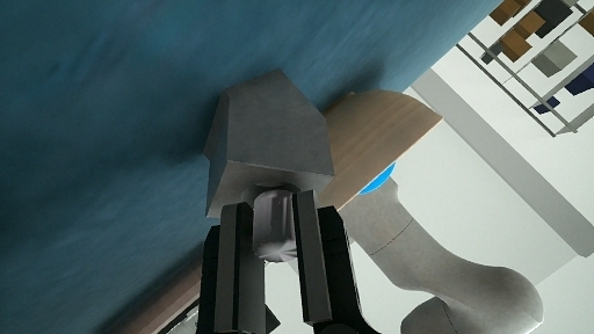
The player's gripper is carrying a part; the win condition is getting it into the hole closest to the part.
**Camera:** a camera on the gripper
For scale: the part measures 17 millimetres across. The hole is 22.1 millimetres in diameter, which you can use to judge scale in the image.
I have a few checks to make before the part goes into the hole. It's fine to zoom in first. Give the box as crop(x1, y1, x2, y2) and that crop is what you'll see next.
crop(210, 140, 340, 270)
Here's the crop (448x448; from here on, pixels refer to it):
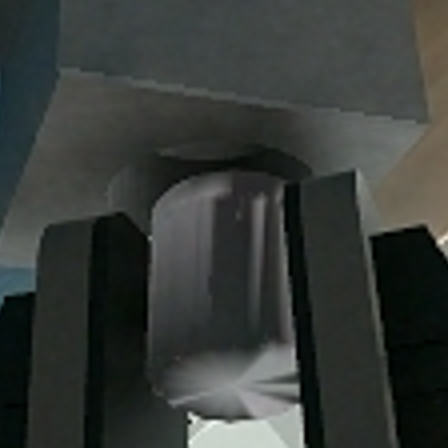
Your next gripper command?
Swing the part's back end 3° right and 10° away from the camera, pivoting on its leading end. Shift the part 2.2 mm left and 3.3 mm away from the camera. Then guide it straight in.
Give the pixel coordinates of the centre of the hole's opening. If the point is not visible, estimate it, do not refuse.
(214, 195)
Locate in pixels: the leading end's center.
(237, 224)
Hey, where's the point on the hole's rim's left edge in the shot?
(107, 200)
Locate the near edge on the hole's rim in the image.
(211, 141)
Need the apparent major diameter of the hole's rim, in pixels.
212 px
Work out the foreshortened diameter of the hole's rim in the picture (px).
101 px
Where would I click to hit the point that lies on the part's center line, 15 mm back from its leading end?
(233, 356)
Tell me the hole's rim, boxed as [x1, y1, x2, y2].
[107, 140, 318, 242]
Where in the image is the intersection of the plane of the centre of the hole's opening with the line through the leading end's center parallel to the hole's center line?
(234, 179)
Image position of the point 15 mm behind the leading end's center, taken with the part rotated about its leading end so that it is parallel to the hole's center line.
(244, 368)
